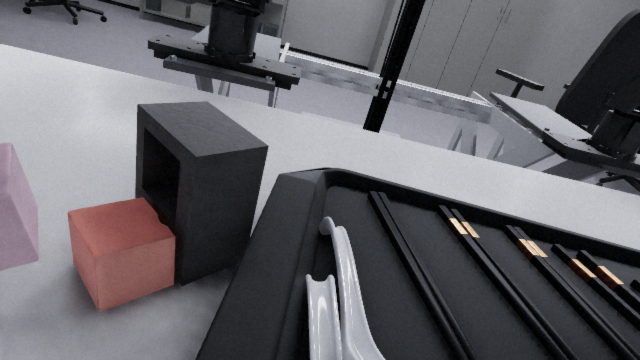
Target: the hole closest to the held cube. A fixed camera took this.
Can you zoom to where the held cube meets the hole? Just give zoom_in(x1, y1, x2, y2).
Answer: zoom_in(0, 10, 310, 320)
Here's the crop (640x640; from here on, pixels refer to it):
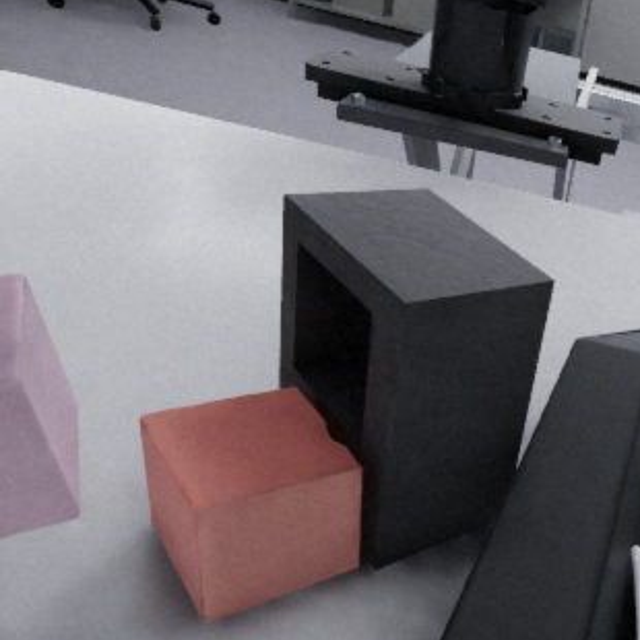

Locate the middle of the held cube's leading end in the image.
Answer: [53, 393]

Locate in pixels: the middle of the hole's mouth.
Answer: [329, 342]

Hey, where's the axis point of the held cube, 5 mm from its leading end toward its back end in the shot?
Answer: [20, 399]

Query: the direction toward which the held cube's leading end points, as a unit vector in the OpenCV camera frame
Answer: [0.85, -0.21, 0.48]

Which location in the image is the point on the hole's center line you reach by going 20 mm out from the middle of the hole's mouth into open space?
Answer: [238, 358]

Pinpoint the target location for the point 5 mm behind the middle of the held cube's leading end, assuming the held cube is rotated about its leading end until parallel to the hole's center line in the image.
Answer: [20, 399]

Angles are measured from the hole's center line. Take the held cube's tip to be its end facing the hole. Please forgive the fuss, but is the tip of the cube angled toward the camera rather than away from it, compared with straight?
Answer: Yes

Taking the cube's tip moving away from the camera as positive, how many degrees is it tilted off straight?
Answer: -16°

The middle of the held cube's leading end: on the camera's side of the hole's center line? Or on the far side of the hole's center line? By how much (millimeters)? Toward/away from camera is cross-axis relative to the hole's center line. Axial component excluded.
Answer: 0.4 mm to the camera's side

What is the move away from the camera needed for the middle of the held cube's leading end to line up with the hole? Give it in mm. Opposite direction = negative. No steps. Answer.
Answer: 0.4

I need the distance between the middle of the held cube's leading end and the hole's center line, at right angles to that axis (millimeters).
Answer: 0.5
